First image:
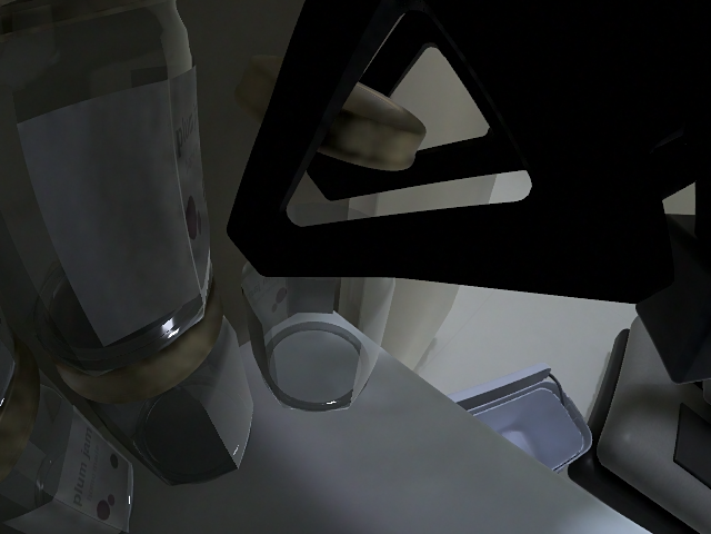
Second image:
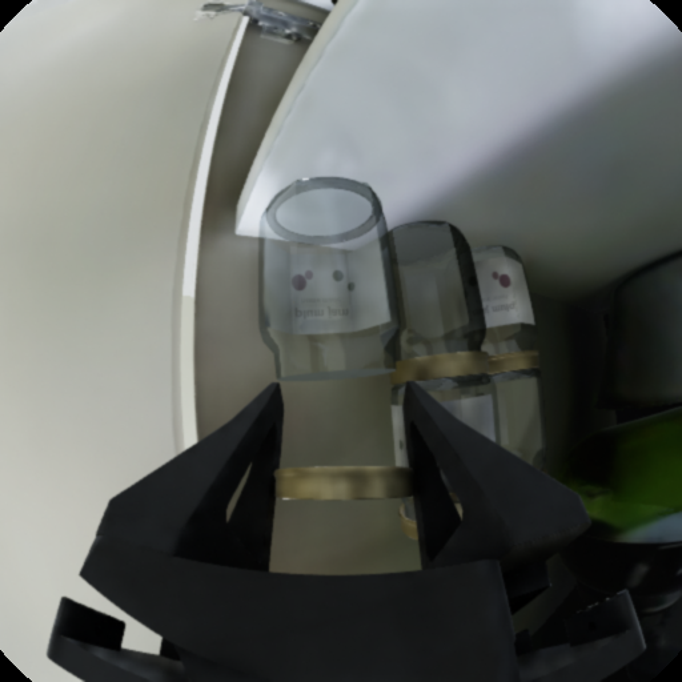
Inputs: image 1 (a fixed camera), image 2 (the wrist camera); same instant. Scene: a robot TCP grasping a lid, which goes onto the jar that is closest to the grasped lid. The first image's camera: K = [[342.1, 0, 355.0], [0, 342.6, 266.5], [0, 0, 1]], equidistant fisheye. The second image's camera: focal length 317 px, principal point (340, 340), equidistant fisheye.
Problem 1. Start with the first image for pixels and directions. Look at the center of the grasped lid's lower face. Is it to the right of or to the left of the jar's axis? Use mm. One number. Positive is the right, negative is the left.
-0.4

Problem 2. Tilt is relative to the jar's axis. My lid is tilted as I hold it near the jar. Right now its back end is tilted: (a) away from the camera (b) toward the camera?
b

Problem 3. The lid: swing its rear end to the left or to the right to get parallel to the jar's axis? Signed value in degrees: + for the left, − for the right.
+18

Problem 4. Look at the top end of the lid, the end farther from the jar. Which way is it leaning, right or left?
Right
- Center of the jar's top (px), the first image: (320, 234)
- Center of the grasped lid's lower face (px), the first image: (326, 120)
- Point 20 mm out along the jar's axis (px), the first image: (324, 171)
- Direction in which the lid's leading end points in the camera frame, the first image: [-0.41, 0.71, 0.57]
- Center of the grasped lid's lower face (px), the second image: (343, 472)
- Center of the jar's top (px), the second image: (336, 376)
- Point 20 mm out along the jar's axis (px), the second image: (341, 433)
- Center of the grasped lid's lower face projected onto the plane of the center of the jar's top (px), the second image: (336, 376)
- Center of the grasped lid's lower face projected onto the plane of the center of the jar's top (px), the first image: (319, 234)
